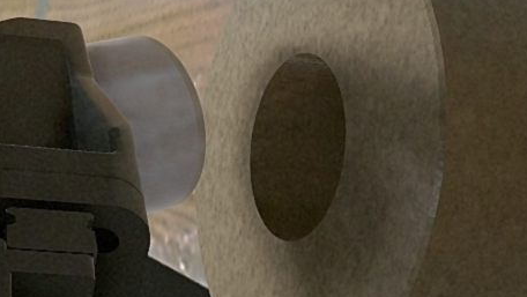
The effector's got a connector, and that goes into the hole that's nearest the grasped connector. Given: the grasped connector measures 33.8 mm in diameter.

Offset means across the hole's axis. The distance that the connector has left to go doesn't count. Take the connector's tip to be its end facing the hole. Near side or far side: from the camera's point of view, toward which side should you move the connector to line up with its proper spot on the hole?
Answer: Near side
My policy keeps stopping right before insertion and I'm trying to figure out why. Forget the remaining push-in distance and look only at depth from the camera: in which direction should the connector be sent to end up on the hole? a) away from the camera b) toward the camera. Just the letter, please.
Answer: b
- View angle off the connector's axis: 56°
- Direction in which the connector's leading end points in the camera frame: [0.81, -0.18, 0.56]
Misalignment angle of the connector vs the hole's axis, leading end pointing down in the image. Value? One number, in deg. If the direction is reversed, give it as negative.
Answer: -16
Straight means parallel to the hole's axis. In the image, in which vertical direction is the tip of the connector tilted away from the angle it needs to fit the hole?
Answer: Up
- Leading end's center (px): x=152, y=121
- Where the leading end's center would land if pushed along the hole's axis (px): x=256, y=133
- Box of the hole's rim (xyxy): [250, 52, 345, 240]
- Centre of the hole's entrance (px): x=294, y=146
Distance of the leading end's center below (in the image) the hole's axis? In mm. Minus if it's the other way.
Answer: -1.7
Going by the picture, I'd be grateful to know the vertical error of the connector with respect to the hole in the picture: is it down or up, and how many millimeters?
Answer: Up, 1.7 mm
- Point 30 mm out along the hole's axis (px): x=145, y=130
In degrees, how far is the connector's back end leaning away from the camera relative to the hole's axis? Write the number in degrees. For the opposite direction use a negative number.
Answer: -14
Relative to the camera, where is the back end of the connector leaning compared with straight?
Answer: Toward the camera
